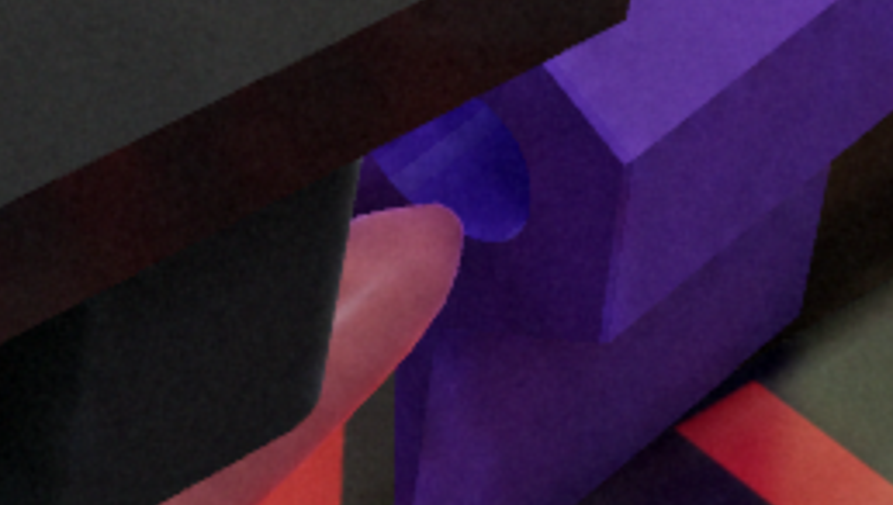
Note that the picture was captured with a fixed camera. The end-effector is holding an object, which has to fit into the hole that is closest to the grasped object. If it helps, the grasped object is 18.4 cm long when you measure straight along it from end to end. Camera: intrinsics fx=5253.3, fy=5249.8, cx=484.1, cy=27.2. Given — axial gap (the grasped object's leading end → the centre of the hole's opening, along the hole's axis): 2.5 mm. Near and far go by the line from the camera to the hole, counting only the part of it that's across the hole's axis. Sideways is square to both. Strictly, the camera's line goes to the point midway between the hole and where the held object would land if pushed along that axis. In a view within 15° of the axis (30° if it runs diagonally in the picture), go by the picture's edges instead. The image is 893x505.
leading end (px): (447, 221)
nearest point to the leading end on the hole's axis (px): (417, 173)
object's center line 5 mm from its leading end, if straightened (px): (390, 265)
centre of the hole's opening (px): (445, 151)
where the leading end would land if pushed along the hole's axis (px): (474, 200)
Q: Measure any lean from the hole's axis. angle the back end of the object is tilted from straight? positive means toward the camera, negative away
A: -5°
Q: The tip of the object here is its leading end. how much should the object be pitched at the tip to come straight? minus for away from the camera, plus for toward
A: -5°
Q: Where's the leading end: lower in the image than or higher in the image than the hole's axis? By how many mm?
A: 3 mm lower
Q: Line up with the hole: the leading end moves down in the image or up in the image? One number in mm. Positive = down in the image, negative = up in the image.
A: -3
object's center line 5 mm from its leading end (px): (389, 271)
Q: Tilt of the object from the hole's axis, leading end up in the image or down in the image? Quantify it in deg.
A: 3° up
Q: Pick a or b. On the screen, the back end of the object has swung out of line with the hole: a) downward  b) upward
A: a
